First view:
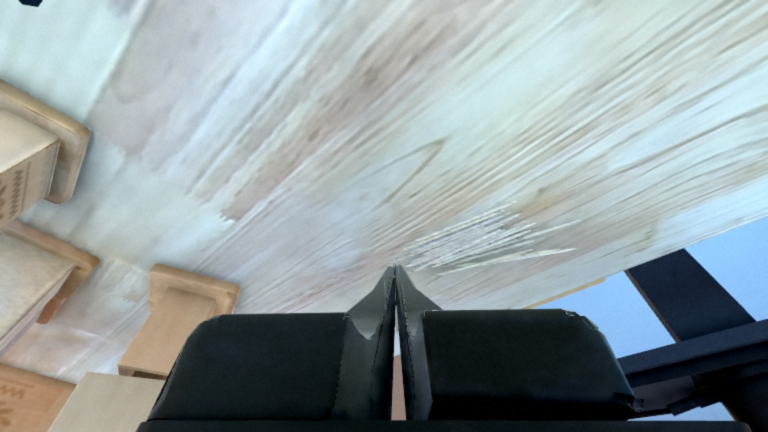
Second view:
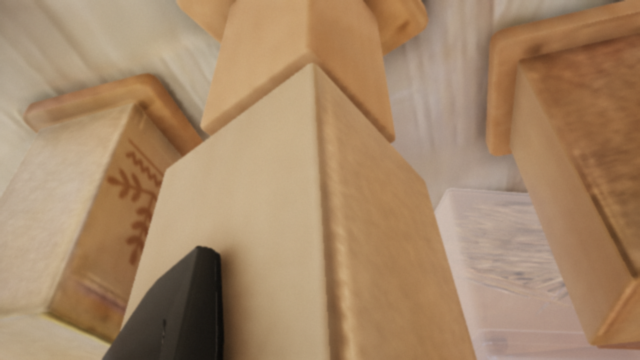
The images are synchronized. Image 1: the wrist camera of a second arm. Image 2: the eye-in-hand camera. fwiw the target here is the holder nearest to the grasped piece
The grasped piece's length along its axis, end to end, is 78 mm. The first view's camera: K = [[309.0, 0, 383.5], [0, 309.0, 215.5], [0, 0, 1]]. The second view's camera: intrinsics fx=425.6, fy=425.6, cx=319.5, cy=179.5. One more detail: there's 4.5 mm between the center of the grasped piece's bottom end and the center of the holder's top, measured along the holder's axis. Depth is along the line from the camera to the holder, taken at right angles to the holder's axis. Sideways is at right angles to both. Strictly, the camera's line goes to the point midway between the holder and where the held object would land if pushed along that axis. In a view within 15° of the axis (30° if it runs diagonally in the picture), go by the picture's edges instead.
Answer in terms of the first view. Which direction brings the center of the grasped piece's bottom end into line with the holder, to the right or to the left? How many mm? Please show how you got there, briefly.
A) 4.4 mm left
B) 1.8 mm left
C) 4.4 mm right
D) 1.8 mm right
Leading end at (133, 390), holder at (148, 379)
Gap along the axis ≈ 4.5 mm
Pushed straight on, it lands at (138, 382)
Its miss has a component of 8.4 px to the left
Scale that way ≈ 1.92 px/mm
Offset = 8.4 / 1.92 = 4.4 mm
Answer: C

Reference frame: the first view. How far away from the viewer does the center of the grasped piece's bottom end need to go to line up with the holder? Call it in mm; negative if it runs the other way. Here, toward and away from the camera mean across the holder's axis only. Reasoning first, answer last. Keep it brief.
The first view: leading end at (133, 390), holder at (148, 379)
The second view: leading end at (300, 176), holder at (299, 135)
Let g be the gap along the axis, d the offset away from the first view's camera, and s the offset to the right in the first view
s ≈ -4.4 mm
In the first view it looks 6.5 mm out along the axis: 0.96 g + 0.3 d = 6.5
In the second view it looks 0.5 mm across the axis (right is positive): 0.54 d + 0.84 s = 0.5
Solving: g = 4.3 mm, d = 7.8 mm
Answer: -7.8

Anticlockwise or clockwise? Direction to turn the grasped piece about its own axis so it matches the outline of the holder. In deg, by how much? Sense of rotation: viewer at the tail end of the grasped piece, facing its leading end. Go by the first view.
Anticlockwise, 1°

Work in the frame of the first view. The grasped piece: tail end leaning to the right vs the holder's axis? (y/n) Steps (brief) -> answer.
Leading end at (133, 390)
10 mm back along its center line: (123, 409)
If it were straight, that would be at (122, 409)
The difference has a component of 1.3 px to the right
At about 2.06 px/mm, that's 1.3 / 2.06 = 0.6 mm
Its tail end leans asin(0.6 / 10) = 3° that way, so its leading end points to the left
Answer: Yes
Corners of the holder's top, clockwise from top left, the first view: (116, 363), (179, 375), (176, 393), (119, 384)
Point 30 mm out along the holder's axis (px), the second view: (295, 256)
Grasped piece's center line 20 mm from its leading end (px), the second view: (301, 250)
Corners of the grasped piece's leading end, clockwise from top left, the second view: (162, 170), (313, 59), (427, 182), (291, 250)
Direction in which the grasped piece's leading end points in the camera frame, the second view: [-0.05, -0.73, 0.68]
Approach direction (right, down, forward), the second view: [0.00, -0.77, 0.64]
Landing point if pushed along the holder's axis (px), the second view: (300, 161)

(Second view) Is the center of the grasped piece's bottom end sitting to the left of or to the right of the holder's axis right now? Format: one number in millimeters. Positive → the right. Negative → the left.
0.4
